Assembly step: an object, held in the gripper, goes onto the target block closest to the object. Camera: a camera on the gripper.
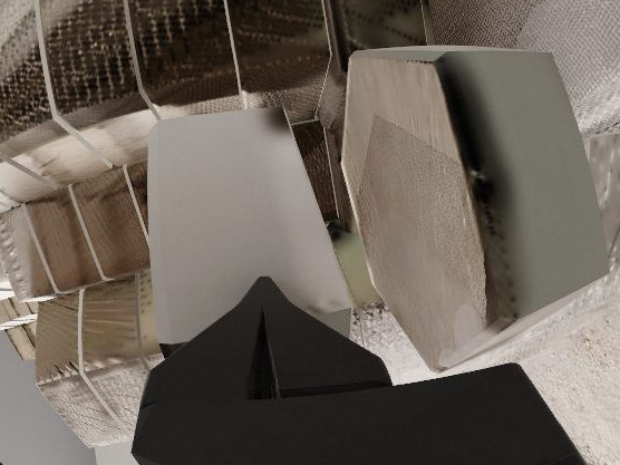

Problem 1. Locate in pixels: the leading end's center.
(291, 282)
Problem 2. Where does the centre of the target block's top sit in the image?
(392, 212)
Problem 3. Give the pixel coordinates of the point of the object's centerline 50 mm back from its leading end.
(216, 296)
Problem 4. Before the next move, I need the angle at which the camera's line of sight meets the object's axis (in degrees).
79°
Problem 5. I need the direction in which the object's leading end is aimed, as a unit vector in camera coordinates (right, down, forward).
[0.93, -0.16, 0.32]
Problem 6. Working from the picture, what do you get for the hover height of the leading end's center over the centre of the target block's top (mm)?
71.4 mm
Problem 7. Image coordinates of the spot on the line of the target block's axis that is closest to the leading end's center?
(282, 240)
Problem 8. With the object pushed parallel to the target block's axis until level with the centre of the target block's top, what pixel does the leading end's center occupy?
(390, 255)
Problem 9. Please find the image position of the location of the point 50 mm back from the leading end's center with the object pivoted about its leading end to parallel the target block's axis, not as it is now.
(218, 301)
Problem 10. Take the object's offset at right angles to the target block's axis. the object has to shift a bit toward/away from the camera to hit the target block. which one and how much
toward, 26.9 mm
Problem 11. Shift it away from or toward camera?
Toward
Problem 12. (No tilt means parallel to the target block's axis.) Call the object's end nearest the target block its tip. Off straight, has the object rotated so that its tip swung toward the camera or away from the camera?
Away from the camera
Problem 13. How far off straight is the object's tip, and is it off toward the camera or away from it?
8°, away from the camera
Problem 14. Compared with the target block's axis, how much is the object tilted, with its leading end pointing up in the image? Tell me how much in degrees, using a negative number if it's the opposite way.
-5
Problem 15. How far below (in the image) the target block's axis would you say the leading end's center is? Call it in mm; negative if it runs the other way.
27.0
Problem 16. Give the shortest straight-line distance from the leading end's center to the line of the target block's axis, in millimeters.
38.1 mm
